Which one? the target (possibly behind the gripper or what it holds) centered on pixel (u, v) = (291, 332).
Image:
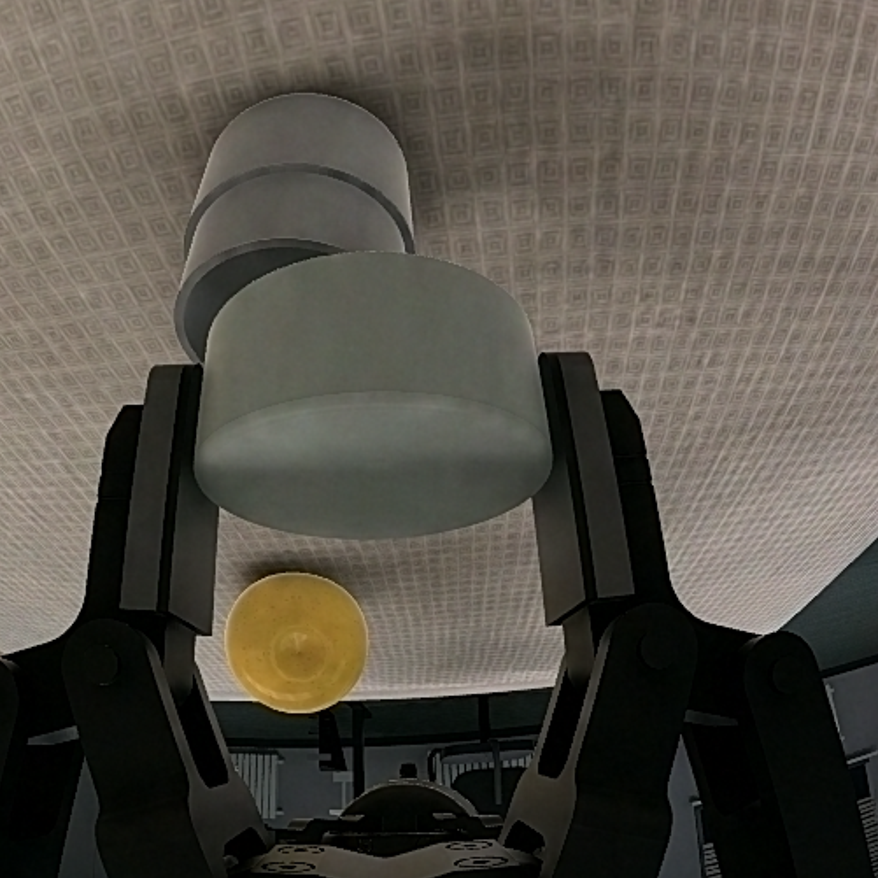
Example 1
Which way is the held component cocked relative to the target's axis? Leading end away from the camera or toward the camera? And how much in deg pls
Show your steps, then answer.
If it were straight, the held component would be seen about 48° from end-on
It's seen about 57° from end-on
Its back end leans 57 - 48 = 9° away from the camera, so its leading end points toward the camera
Final answer: 9° toward
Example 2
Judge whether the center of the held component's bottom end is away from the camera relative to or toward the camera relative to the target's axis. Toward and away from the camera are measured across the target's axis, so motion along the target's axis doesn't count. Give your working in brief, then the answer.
Leading end at [370, 358], target at [291, 332]
Gap along the axis ≈ 16.5 mm
Pushed straight on, it lands at [369, 288]
Its miss has a component of 47.4 px toward the camera
Scale that way ≈ 3.92 px/mm
Offset = 47.4 / 3.92 = 12.1 mm
Final answer: Toward
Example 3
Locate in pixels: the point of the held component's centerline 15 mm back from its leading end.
[372, 444]
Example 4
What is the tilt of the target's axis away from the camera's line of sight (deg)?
46
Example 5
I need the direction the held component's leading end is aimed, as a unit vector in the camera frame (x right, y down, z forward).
[-0.02, -0.88, 0.48]
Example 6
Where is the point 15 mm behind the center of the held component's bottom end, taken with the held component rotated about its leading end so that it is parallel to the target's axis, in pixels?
[371, 436]
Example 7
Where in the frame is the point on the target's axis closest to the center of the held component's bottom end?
[284, 401]
